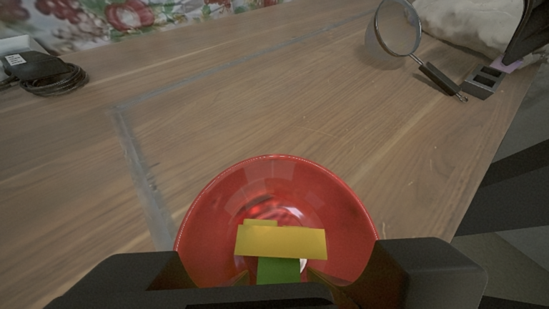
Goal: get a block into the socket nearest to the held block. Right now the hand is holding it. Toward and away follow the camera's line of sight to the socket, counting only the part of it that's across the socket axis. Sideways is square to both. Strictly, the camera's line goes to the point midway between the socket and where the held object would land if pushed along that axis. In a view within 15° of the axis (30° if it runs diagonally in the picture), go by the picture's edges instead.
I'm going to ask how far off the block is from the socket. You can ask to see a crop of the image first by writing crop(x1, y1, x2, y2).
crop(449, 30, 549, 130)
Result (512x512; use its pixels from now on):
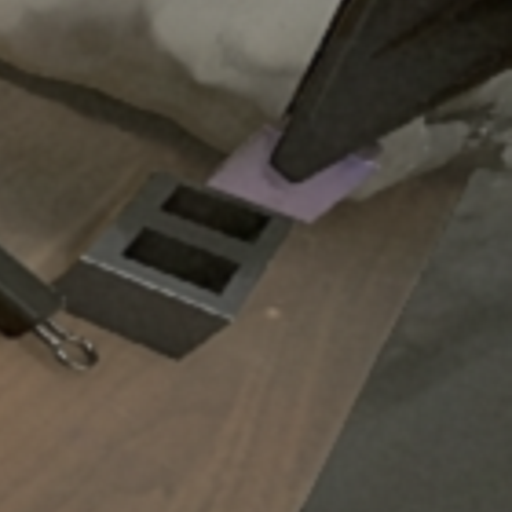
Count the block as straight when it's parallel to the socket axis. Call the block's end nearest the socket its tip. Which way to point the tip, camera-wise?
Away from the camera.
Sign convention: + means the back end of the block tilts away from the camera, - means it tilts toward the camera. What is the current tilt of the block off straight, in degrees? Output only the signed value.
+14
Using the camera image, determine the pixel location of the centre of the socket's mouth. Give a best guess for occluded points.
x=180, y=259
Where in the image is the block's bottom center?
x=253, y=200
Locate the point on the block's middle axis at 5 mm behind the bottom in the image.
x=270, y=186
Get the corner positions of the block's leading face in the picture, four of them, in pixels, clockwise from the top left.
x=203, y=179, x=303, y=216, x=309, y=224, x=203, y=184
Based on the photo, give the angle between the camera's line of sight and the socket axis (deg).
71°
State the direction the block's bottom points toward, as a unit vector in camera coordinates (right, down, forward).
[-0.22, 0.65, 0.73]
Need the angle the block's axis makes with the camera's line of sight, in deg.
87°
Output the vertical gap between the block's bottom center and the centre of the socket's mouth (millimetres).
23.9 mm
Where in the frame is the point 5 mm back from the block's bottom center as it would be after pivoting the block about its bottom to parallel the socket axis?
x=270, y=187
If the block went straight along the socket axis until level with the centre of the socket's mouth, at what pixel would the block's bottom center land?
x=181, y=260
